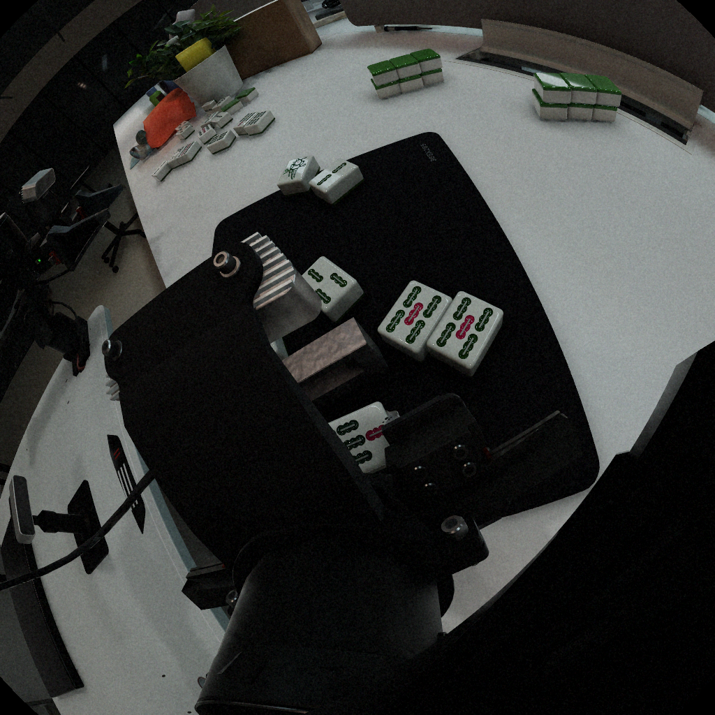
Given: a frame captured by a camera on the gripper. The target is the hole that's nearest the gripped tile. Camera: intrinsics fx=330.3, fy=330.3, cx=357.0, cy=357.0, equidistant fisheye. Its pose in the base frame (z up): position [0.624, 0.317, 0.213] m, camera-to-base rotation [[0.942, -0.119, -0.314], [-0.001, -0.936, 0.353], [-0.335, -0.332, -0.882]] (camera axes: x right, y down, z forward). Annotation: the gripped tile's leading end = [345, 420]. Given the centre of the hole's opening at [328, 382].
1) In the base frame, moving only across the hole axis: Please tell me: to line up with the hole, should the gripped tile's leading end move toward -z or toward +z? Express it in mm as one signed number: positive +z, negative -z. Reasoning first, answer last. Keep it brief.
Move to the right ≈ -0.6 mm, along [0.88, 0.39, -0.28]
Move away from the viewer ≈ 5.5 mm, along [-0.25, -0.11, -0.96]
z: -0.6 × -0.28 + 5.5 × -0.96 = -5.1 mm
Answer: -5.1
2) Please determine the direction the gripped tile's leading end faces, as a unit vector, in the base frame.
[-0.40, 0.92, 0.02]
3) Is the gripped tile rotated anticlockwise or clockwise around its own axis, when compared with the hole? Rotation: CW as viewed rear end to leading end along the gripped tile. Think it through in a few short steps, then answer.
Across its leading end, its midline runs from [310, 435] to [380, 404]
Matched to the hole, that would run from [314, 436] to [379, 402]
So it's rolled about 13° clockwise
Answer: Clockwise
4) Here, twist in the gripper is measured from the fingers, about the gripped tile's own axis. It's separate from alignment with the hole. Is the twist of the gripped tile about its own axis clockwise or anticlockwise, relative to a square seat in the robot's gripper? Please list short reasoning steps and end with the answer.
Across its leading end, its midline runs from [310, 435] to [380, 404]
Square in the fingers, that would run from [313, 436] to [379, 402]
So it's rolled about 12° clockwise
Answer: Clockwise
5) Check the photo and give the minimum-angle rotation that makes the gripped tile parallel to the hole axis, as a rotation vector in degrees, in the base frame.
[-1, 0, 0]
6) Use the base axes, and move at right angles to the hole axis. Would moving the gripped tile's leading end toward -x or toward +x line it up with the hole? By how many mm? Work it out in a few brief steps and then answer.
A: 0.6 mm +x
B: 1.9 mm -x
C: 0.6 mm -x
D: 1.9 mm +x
Move to the right ≈ -0.6 mm, along [0.88, 0.39, -0.28]
Move away from the viewer ≈ 5.5 mm, along [-0.25, -0.11, -0.96]
x: -0.6 × 0.88 + 5.5 × -0.25 = -1.9 mm
Answer: B
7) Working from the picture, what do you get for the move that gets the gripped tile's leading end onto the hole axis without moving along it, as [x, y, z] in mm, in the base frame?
[-1.9, -0.9, -5.1]
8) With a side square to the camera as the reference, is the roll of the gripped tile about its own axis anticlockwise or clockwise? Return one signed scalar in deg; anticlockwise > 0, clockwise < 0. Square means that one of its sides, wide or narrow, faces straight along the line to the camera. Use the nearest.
4
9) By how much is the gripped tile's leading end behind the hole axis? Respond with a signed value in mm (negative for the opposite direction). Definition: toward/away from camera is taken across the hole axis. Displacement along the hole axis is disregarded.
-5.5
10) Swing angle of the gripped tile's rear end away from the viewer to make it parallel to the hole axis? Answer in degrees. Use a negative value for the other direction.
-1
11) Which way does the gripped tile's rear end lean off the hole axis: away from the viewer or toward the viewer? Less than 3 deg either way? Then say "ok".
ok
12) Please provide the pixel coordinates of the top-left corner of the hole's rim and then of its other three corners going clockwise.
[289, 395], [353, 358], [366, 370], [307, 403]
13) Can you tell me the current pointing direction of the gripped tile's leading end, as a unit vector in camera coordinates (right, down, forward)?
[-0.38, -0.81, 0.44]
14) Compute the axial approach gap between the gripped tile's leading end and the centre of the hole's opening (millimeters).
28.5
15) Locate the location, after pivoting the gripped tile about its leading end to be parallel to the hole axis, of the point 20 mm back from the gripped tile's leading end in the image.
[359, 451]
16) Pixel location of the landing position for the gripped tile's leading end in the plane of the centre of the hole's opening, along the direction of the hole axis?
[328, 378]
